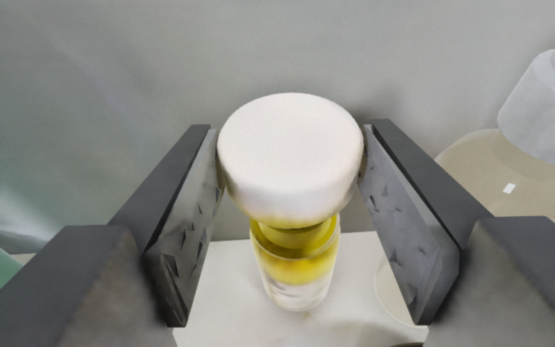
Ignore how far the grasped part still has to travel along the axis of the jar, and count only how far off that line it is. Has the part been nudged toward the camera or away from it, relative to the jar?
Toward it
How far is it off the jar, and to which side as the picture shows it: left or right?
0.6 mm to the left
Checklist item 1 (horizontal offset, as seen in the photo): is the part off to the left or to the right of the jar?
Left
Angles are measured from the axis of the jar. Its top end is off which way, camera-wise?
Away from the camera.
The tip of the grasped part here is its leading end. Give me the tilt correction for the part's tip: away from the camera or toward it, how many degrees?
Away from the camera, 2°
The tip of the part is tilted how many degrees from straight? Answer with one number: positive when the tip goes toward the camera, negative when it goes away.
+2°
